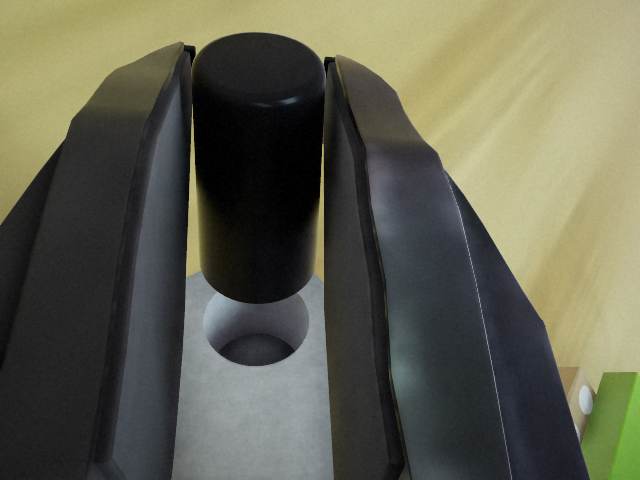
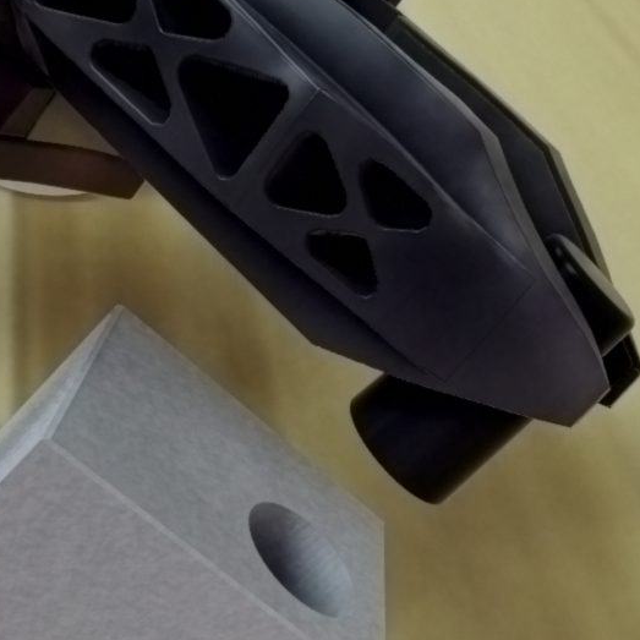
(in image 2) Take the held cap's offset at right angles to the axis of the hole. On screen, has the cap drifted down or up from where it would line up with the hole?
Up
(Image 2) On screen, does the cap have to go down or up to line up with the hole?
Down
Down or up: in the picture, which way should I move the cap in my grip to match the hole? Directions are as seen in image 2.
down
